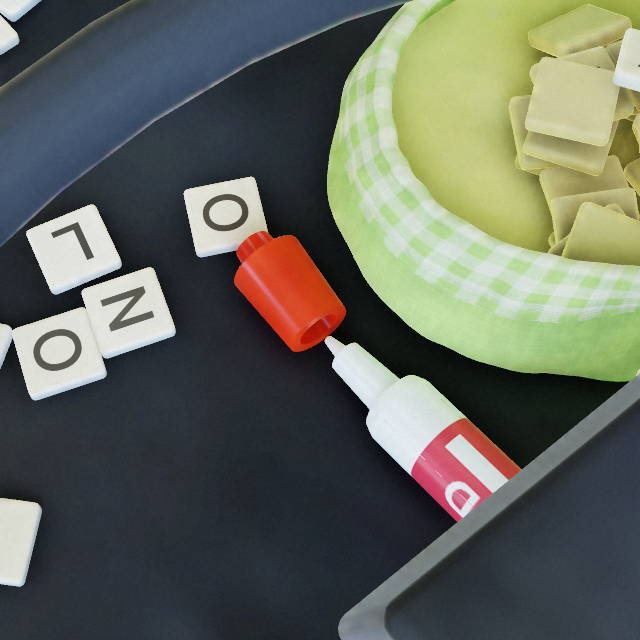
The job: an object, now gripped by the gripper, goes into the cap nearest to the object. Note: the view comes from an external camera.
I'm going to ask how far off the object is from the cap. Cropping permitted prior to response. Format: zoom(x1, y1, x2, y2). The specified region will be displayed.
zoom(260, 230, 450, 420)
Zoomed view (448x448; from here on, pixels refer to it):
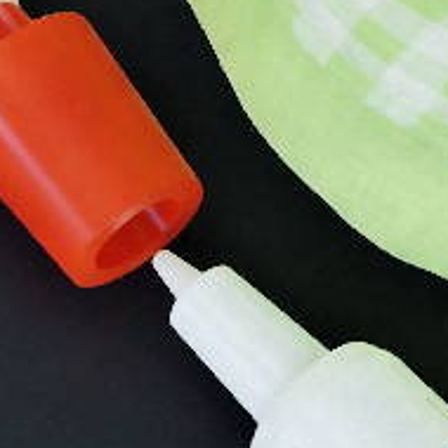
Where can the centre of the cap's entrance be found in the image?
(138, 234)
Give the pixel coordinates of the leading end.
(158, 255)
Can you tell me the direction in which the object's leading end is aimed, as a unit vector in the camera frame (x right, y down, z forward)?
[-0.66, -0.63, 0.41]
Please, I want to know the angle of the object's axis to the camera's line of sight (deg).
67°
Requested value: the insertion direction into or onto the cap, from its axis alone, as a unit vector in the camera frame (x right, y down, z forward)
[-0.58, -0.74, 0.34]
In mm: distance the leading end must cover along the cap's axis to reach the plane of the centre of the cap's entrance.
2.8 mm
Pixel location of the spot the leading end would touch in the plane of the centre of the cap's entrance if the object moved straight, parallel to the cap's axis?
(142, 235)
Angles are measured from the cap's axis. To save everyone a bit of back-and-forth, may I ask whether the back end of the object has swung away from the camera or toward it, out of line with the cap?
Toward
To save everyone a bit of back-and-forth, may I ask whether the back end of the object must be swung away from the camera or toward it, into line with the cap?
Away
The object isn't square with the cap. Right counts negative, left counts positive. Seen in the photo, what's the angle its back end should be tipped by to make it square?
7°
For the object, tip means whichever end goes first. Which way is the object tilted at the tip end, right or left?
Left
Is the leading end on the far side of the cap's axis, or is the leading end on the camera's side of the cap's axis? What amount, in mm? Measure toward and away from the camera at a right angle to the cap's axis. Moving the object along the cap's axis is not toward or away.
Far side, 0.7 mm
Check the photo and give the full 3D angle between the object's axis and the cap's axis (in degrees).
8°
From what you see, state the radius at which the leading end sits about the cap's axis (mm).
0.8 mm
